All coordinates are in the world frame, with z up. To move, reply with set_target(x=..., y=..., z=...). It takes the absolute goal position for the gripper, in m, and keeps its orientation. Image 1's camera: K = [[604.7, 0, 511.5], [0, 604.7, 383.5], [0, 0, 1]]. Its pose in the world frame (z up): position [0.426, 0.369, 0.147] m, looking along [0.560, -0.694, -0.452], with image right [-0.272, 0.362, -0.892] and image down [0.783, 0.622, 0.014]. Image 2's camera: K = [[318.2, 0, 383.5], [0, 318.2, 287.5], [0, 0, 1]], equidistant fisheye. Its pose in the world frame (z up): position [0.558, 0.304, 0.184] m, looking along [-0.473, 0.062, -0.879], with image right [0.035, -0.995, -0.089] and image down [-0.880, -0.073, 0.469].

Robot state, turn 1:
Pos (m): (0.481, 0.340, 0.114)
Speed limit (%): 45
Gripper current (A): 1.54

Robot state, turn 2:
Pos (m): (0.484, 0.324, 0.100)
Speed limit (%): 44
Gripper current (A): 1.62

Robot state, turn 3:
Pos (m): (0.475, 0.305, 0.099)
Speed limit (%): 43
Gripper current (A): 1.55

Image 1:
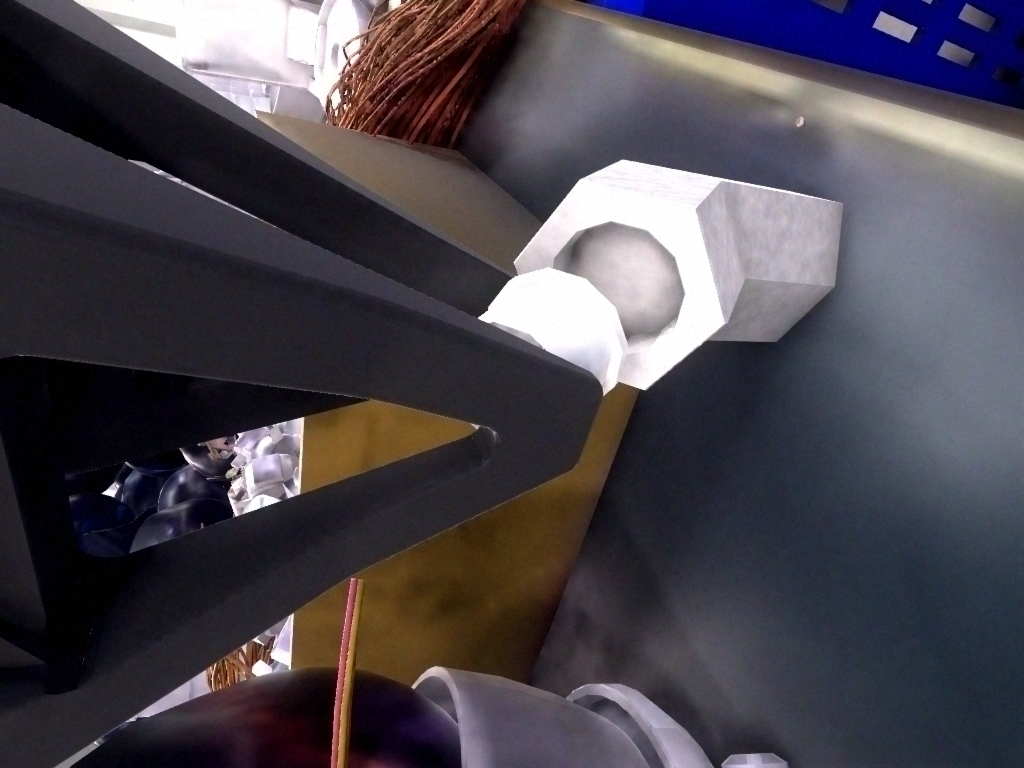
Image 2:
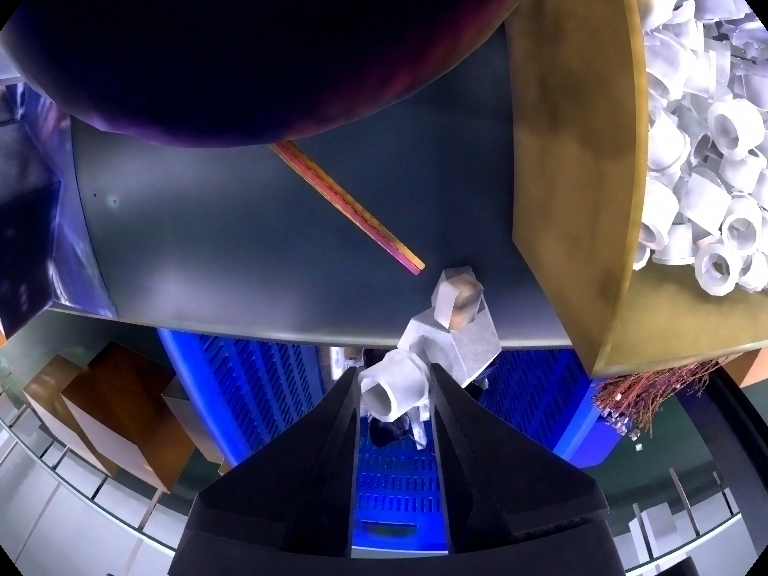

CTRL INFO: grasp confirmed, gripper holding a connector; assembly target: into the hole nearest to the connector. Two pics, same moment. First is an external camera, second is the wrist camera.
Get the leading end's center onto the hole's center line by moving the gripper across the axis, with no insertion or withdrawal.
set_target(x=0.471, y=0.307, z=0.097)

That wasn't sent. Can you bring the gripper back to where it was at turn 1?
set_target(x=0.481, y=0.340, z=0.114)

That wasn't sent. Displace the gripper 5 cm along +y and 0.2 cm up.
set_target(x=0.475, y=0.355, z=0.101)

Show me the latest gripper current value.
1.55 A
